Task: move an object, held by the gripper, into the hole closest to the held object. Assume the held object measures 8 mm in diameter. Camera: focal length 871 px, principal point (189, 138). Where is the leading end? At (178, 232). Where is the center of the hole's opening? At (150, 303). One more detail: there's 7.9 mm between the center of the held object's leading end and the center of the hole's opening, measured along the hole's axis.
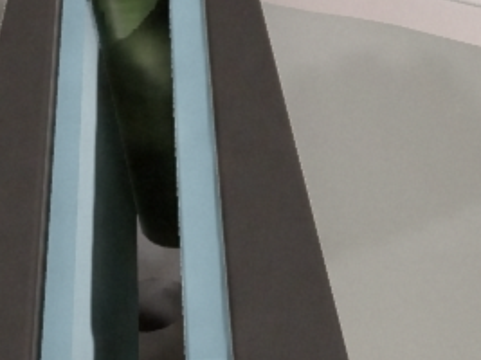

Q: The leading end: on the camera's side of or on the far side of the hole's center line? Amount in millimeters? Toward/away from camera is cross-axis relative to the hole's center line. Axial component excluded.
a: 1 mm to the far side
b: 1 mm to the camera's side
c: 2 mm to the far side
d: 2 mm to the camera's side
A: c

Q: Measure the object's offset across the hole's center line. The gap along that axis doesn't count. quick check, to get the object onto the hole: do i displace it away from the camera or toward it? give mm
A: toward the camera, 2 mm

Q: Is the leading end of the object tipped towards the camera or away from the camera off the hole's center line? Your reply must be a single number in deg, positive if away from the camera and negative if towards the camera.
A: 9.1

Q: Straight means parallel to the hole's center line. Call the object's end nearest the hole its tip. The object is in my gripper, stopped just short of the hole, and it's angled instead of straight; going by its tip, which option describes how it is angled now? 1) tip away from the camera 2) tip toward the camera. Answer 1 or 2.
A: 1
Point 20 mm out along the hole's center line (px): (119, 157)
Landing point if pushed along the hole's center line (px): (188, 286)
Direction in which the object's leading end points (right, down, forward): [0.12, 0.77, 0.62]
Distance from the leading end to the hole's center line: 5 mm
